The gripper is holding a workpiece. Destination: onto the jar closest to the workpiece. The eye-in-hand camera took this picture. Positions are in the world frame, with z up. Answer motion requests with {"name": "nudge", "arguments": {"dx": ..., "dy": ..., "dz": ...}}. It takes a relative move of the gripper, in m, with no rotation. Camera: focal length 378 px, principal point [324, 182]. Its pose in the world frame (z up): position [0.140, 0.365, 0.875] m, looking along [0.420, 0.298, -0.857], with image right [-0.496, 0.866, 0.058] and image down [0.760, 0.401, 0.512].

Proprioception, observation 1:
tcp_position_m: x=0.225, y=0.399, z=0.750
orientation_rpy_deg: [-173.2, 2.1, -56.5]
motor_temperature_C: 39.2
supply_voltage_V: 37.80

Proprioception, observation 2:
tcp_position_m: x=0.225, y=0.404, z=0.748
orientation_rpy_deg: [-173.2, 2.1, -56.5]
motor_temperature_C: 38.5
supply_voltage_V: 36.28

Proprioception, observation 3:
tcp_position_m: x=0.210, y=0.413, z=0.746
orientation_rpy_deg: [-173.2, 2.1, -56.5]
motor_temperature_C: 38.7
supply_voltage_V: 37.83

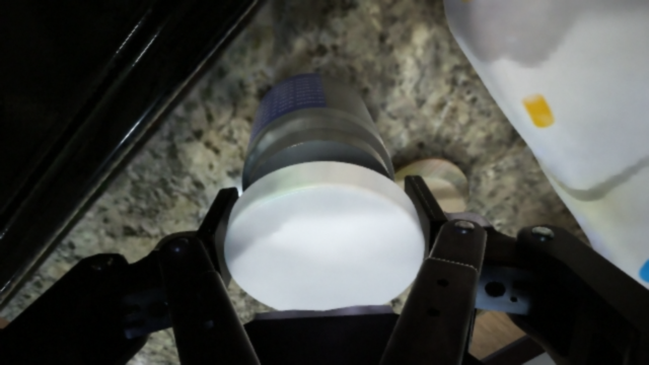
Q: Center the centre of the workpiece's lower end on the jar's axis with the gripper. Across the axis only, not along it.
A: {"name": "nudge", "arguments": {"dx": 0.000, "dy": 0.000, "dz": 0.000}}
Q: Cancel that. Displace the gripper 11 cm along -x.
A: {"name": "nudge", "arguments": {"dx": -0.110, "dy": 0.000, "dz": 0.000}}
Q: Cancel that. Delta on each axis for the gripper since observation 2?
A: x=-0.015, y=0.009, z=-0.002
